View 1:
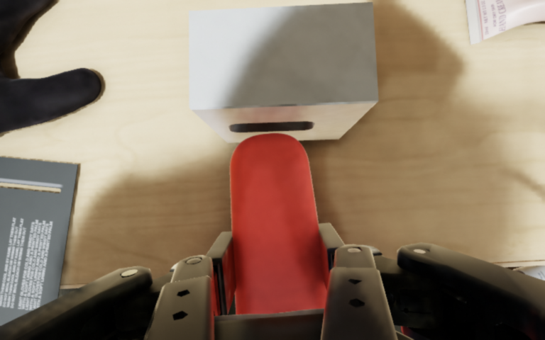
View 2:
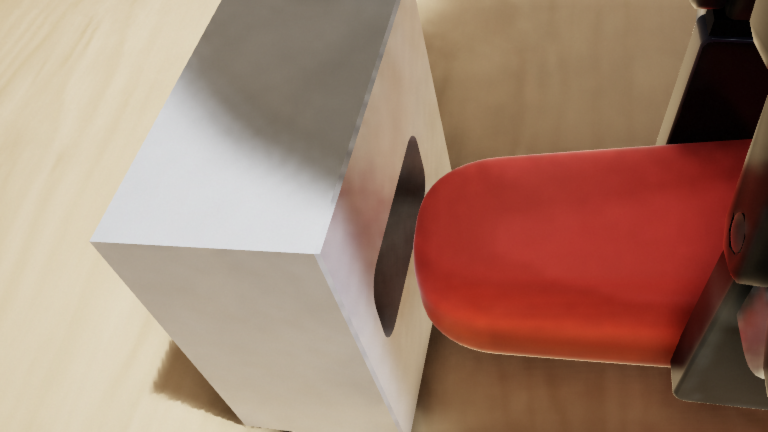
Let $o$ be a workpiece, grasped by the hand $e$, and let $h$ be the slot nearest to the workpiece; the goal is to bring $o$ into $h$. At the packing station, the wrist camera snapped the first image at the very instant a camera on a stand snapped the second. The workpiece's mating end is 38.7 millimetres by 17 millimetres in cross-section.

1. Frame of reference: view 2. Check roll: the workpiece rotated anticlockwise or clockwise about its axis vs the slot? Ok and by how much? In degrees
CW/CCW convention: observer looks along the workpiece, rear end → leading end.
1° anticlockwise
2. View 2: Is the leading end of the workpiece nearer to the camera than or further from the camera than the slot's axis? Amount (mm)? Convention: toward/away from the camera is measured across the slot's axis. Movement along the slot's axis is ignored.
0.5 mm further
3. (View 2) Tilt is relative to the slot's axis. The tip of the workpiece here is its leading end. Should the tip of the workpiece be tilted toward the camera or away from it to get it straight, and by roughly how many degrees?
Away from the camera, 2°
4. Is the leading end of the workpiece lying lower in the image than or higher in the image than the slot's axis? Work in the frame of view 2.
lower
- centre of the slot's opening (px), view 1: (271, 127)
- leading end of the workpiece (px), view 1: (266, 135)
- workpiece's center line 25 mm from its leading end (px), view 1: (271, 188)
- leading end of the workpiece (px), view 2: (419, 250)
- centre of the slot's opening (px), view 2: (401, 232)
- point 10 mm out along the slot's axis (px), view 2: (453, 234)
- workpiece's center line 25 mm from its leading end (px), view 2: (553, 249)
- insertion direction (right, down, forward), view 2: [-0.96, -0.04, 0.29]
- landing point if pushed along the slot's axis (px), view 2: (401, 249)
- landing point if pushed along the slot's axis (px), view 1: (266, 128)
